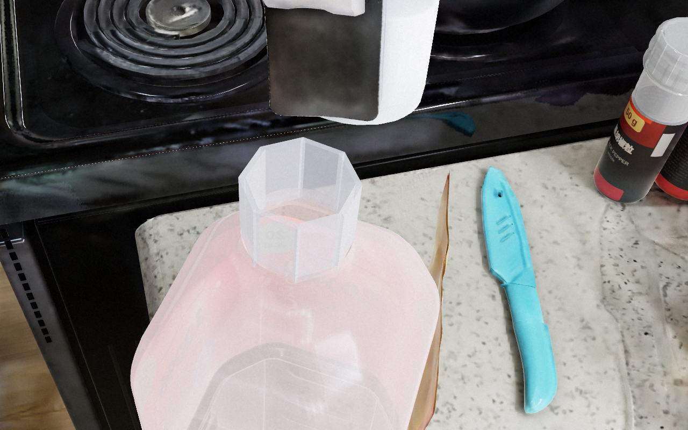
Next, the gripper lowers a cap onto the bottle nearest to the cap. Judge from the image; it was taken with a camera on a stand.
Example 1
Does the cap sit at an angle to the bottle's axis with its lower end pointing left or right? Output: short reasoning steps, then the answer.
Lower end at [348, 80]
10 mm back along its center line: [356, 40]
If it were straight, that would be at [352, 44]
The difference has a component of 3.3 px right
At about 4.78 px/mm, that's 3.3 / 4.78 = 0.7 mm
Its back end leans asin(0.7 / 10) = 4° that way, so its lower end points left
Answer: Left
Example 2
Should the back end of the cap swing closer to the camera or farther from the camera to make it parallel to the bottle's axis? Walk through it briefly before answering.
Lower end at [348, 80]
10 mm back along its center line: [356, 40]
If it were straight, that would be at [352, 44]
The difference has a component of 4.2 px farther from the camera
At about 3.0 px/mm, that's 4.2 / 3.0 = 1.4 mm
Its back end leans asin(1.4 / 10) = 8° that way, so its lower end points closer to the camera
Answer: Closer
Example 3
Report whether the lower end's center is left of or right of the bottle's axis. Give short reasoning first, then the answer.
Lower end at [348, 80], bottle at [300, 181]
Gap along the axis ≈ 16.9 mm
Pushed straight on, it lands at [342, 136]
Its miss has a component of 38.3 px right
Scale that way ≈ 4.38 px/mm
Offset = 38.3 / 4.38 = 8.7 mm
Answer: Right
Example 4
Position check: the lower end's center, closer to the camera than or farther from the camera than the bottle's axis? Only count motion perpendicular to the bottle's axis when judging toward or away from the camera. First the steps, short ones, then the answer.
Lower end at [348, 80], bottle at [300, 181]
Gap along the axis ≈ 16.9 mm
Pushed straight on, it lands at [342, 136]
Its miss has a component of 48.1 px farther from the camera
Scale that way ≈ 3.16 px/mm
Offset = 48.1 / 3.16 = 15.2 mm
Answer: Farther
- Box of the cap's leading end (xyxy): [274, 41, 421, 126]
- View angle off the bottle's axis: 42°
